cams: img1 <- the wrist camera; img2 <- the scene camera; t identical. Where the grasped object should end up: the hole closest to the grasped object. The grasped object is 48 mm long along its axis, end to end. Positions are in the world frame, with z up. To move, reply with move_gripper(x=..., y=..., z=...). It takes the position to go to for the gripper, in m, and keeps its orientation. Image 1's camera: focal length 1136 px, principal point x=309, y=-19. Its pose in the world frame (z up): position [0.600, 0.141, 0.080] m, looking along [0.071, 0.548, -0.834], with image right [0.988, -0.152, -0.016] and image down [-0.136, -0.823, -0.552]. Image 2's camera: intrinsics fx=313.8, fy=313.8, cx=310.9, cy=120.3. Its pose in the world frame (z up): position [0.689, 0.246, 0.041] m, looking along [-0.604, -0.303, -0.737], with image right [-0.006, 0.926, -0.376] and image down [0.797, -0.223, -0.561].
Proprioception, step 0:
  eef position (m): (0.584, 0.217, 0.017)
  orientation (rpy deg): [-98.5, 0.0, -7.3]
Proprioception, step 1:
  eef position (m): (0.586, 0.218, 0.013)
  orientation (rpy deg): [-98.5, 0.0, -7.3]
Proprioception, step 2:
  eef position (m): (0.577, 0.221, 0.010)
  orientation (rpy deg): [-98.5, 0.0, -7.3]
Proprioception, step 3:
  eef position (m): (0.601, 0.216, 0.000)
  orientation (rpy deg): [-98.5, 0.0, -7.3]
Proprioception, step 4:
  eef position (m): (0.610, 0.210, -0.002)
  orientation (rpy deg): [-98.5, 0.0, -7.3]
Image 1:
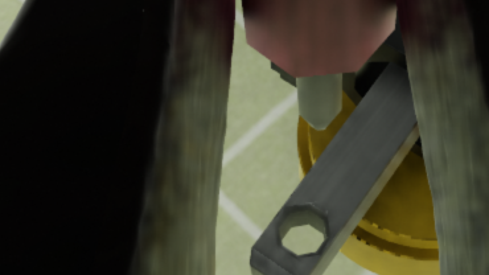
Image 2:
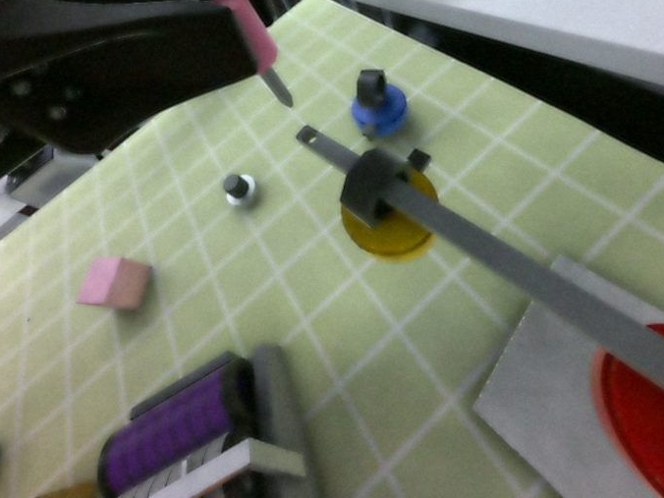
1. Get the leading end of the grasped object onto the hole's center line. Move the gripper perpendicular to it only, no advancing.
move_gripper(x=0.607, y=0.207, z=-0.002)
